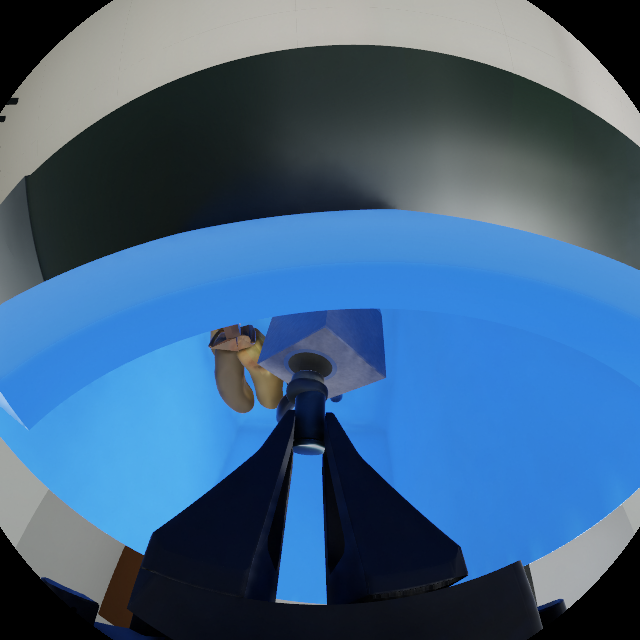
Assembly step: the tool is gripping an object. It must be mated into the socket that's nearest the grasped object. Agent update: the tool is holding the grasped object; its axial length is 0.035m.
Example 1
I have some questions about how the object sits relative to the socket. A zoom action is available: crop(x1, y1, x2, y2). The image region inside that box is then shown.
crop(240, 320, 400, 480)
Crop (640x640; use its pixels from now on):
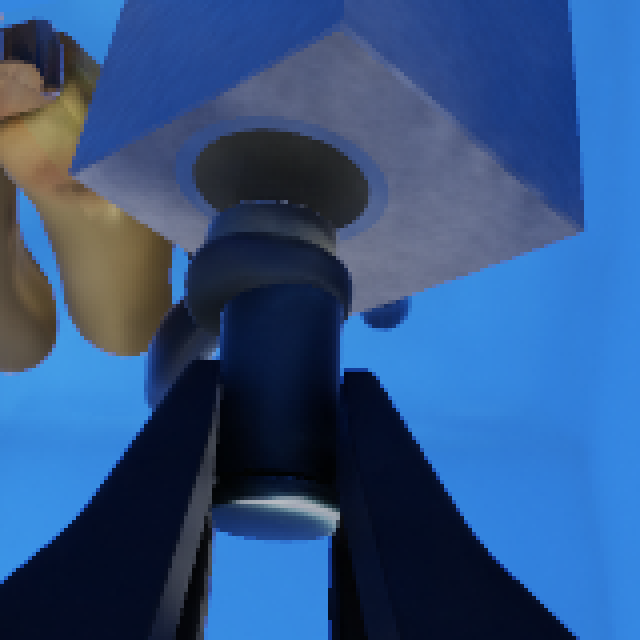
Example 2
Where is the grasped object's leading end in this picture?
(272, 228)
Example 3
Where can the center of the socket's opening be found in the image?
(280, 186)
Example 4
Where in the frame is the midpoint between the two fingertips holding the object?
(279, 406)
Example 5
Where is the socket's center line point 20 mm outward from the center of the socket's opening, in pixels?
(256, 336)
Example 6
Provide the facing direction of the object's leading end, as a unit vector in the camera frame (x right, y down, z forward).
[0.03, -0.71, 0.71]
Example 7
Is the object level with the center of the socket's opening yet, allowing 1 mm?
No
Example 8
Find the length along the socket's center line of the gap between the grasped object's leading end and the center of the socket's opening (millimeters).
6
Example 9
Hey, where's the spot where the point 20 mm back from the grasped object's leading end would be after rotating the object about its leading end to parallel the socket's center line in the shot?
(247, 386)
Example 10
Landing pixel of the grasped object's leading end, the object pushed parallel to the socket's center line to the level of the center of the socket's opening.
(279, 185)
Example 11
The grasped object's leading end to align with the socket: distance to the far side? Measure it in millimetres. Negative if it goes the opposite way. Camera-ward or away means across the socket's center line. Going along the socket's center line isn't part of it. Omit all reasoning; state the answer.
0
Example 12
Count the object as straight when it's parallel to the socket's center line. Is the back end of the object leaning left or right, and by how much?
Right, 5°
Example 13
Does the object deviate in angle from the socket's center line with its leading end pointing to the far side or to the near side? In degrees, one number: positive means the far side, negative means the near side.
0
